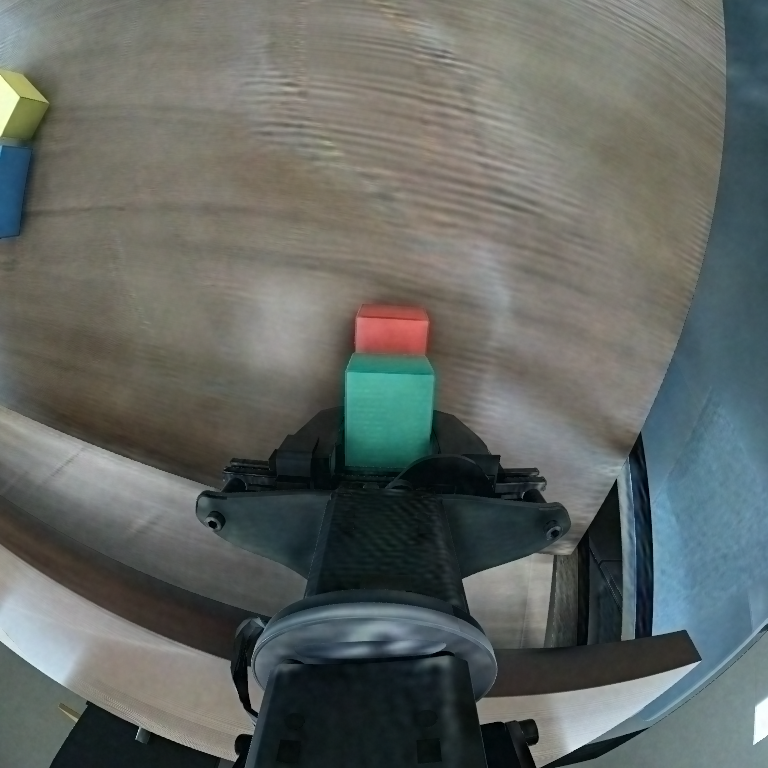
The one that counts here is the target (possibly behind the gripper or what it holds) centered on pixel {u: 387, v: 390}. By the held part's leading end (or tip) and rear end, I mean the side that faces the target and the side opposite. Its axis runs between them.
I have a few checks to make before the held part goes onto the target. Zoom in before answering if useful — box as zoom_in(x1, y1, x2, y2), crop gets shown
zoom_in(250, 240, 550, 540)
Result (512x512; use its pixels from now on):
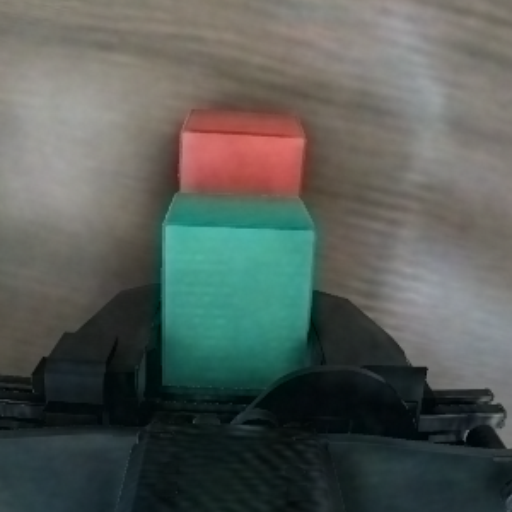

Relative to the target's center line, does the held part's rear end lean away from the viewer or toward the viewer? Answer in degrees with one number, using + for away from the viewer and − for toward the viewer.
-5

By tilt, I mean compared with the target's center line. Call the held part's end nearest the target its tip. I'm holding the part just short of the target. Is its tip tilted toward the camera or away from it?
Away from the camera.

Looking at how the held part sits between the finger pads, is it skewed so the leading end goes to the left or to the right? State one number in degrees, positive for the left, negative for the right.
0

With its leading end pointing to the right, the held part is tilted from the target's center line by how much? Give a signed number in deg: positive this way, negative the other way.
-1

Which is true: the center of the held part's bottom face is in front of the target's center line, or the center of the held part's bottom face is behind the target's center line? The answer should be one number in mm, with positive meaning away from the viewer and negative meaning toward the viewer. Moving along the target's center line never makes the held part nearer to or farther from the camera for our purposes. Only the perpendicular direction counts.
+13.2

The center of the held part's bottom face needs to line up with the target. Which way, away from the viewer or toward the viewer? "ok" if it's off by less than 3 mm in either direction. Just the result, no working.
Toward

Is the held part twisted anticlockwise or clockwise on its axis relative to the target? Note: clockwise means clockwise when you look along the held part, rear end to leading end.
Anticlockwise
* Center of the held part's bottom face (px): (233, 315)
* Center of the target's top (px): (235, 256)
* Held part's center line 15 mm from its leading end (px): (232, 341)
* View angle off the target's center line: 22°
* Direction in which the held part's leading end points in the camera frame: [0.01, -0.29, 0.96]
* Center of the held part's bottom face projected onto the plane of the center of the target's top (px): (233, 305)
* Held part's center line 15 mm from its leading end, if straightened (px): (231, 346)
